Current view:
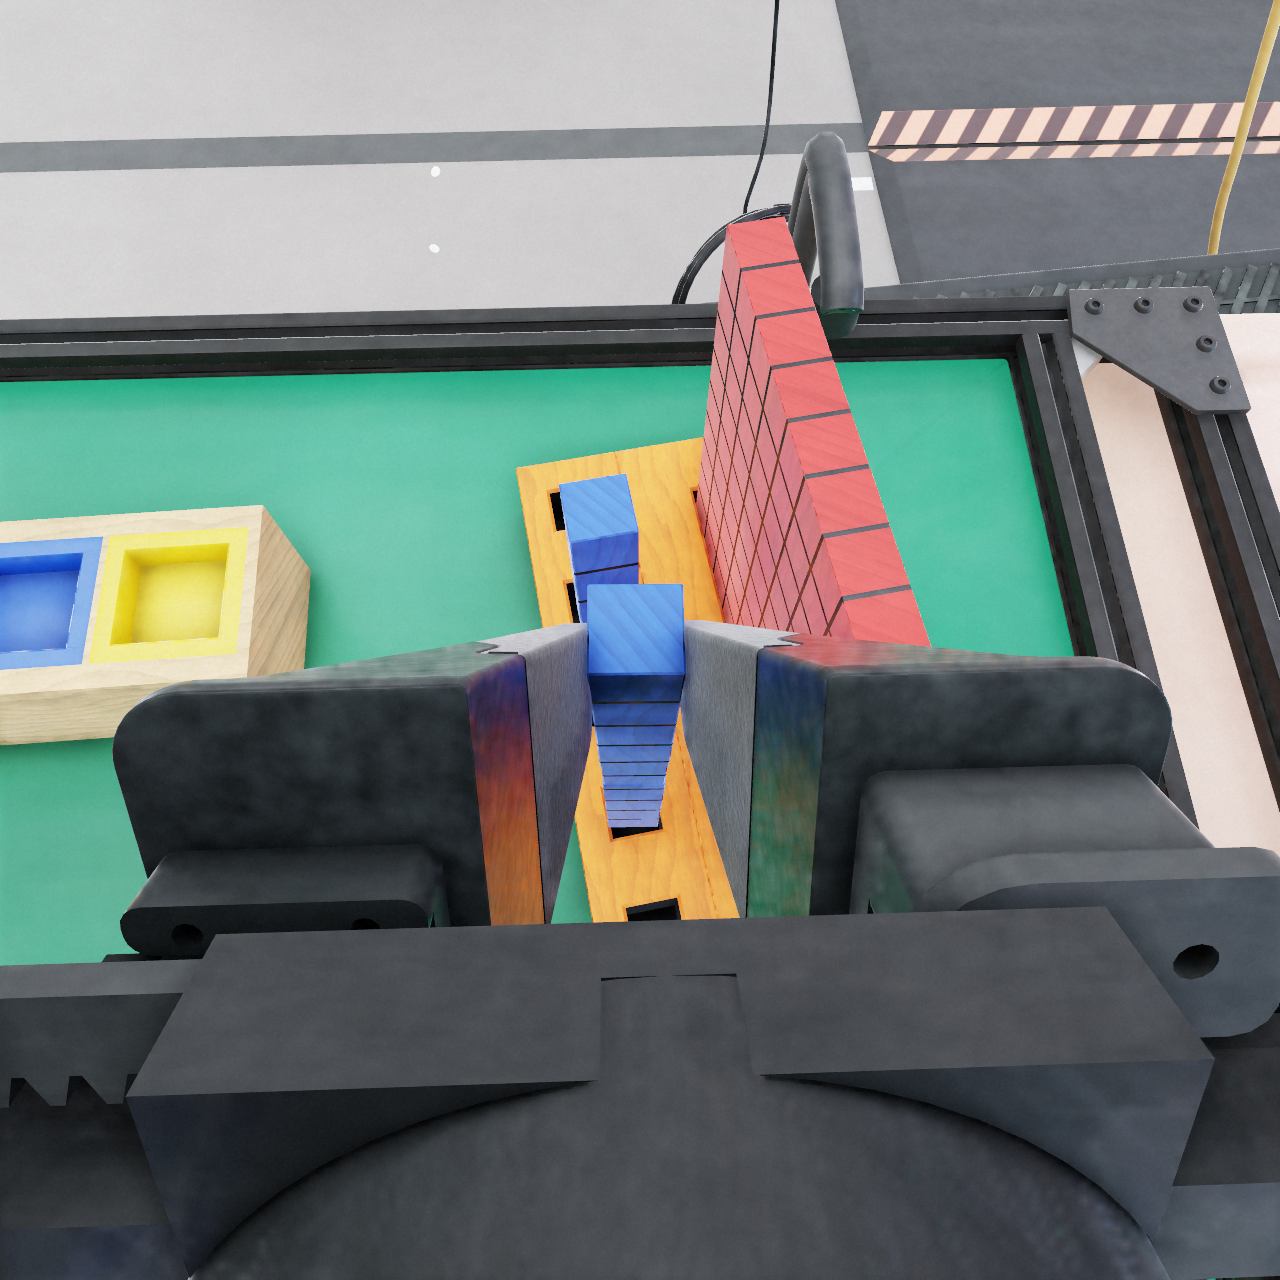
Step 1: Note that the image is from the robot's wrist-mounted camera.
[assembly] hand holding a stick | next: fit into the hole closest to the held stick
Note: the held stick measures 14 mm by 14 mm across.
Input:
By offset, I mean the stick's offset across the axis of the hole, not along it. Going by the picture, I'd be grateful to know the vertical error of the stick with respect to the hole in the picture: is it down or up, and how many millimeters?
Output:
Down, 2.1 mm

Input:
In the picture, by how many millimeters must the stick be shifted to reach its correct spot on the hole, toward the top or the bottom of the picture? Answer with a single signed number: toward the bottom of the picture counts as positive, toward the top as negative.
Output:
-2.1 mm

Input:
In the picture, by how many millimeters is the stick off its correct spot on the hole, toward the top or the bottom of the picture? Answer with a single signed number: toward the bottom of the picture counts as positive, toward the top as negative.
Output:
+2.1 mm

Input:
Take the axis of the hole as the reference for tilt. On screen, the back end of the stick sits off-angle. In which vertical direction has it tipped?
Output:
Down

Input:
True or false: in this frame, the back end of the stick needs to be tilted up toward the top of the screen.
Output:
True

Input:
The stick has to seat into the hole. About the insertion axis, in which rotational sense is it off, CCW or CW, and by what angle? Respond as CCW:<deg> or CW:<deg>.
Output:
CW:10

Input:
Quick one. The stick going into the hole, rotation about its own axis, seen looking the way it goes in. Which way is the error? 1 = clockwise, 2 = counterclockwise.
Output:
1
